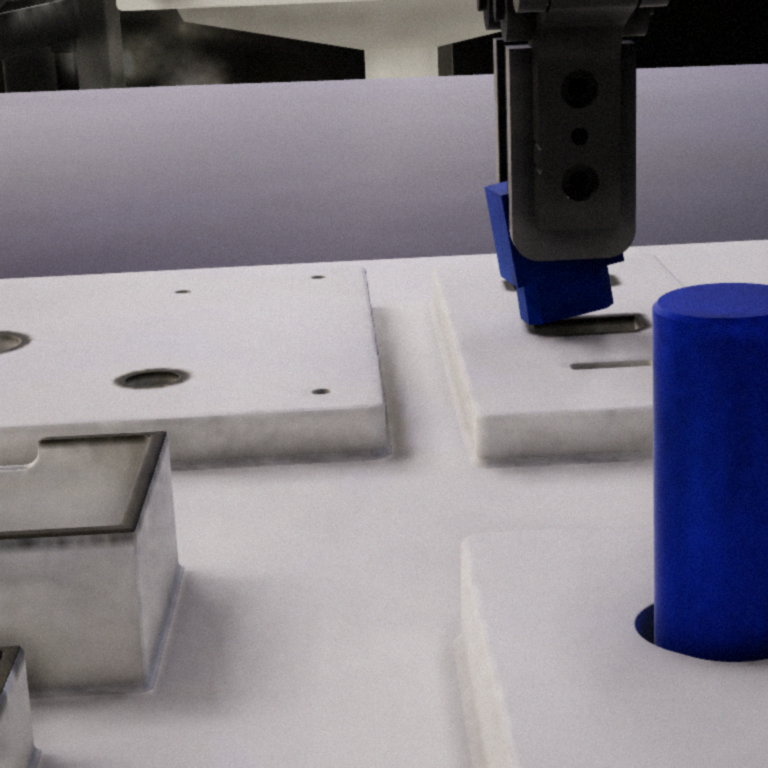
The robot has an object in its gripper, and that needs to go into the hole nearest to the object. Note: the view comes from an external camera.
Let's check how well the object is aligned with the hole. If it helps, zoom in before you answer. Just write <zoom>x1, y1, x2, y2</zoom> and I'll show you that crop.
<zoom>430, 150, 670, 390</zoom>
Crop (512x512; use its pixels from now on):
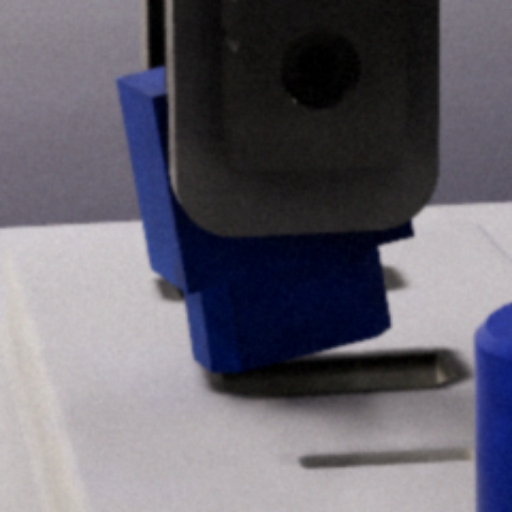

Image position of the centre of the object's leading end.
[296, 346]

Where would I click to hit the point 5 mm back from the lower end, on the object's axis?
[286, 291]

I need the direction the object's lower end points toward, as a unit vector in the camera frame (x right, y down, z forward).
[0.19, 0.94, 0.29]

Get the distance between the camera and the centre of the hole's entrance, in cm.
32.9 cm

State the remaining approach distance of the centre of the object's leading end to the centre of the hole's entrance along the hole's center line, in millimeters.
3.3 mm

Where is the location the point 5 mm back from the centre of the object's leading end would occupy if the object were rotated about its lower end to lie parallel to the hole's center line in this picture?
[295, 290]

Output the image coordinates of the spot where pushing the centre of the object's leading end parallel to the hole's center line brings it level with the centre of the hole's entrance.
[296, 382]

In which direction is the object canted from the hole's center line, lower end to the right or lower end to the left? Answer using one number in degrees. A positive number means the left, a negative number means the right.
-8

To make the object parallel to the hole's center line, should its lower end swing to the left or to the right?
left

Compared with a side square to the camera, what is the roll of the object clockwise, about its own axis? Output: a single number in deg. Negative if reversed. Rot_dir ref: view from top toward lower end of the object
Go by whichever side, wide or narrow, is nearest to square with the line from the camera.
-15

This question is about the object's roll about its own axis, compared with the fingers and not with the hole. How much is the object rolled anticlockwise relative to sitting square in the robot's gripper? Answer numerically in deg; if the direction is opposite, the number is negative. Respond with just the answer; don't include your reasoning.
9

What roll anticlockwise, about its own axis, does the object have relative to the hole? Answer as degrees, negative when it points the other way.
10

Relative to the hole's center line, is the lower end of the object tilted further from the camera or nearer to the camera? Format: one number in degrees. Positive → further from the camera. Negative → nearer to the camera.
2

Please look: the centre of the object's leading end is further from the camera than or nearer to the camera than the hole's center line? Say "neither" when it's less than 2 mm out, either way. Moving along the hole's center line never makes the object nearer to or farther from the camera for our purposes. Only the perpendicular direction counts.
nearer

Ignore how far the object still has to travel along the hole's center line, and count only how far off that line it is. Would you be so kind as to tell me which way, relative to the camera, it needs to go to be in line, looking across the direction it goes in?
Away from the camera
